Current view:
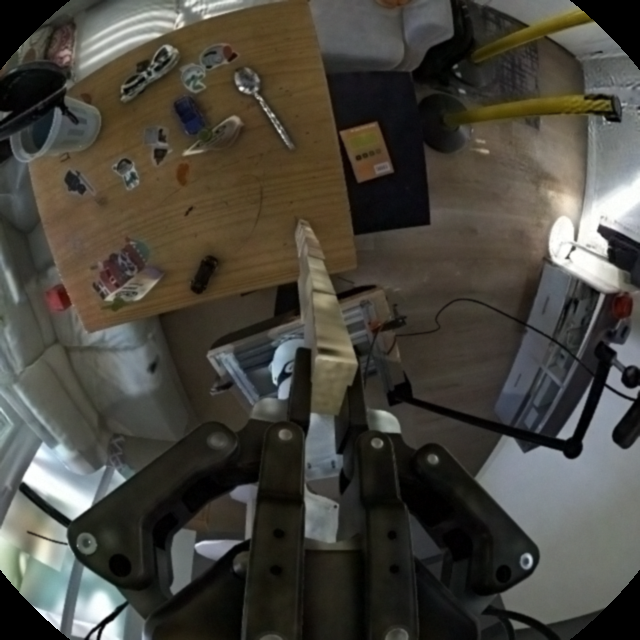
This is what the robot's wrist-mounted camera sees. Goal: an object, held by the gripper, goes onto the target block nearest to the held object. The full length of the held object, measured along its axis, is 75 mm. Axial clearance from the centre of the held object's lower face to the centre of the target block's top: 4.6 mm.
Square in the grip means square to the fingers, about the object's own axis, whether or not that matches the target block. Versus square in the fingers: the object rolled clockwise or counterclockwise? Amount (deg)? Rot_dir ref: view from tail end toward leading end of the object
Clockwise, 1°

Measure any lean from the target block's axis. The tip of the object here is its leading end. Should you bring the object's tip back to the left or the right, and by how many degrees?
The left, 2°

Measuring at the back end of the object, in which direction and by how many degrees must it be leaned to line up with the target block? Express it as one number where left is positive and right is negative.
-2°

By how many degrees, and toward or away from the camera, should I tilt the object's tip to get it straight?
5 degrees, toward the camera.

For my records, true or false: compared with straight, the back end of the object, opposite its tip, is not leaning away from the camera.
True

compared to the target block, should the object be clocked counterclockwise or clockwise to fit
clockwise

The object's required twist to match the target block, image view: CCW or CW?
CW
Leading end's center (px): [319, 312]
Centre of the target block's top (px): [318, 309]
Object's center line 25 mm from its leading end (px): [322, 331]
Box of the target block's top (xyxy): [301, 288, 336, 329]
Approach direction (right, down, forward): [-0.10, -0.48, 0.87]
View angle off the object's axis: 23°
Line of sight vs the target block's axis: 27°
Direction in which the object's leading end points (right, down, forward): [-0.05, -0.40, 0.91]
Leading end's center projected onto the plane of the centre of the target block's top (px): [318, 309]
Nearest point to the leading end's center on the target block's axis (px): [319, 312]
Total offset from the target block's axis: 0.2 mm
